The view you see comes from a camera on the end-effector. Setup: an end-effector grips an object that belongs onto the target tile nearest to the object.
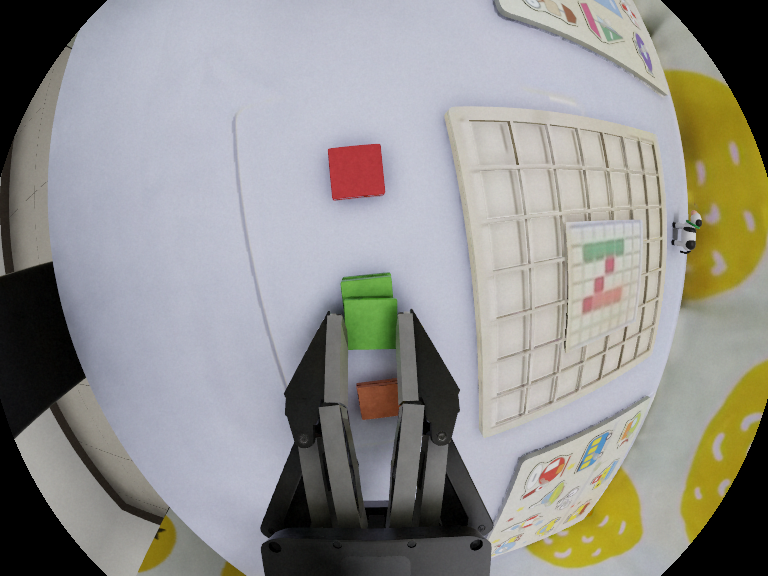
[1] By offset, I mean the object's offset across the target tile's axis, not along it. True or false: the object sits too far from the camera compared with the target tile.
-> True
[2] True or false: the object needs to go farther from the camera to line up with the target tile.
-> False
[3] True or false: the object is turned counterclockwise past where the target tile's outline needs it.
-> False
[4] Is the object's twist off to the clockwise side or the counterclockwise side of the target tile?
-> clockwise
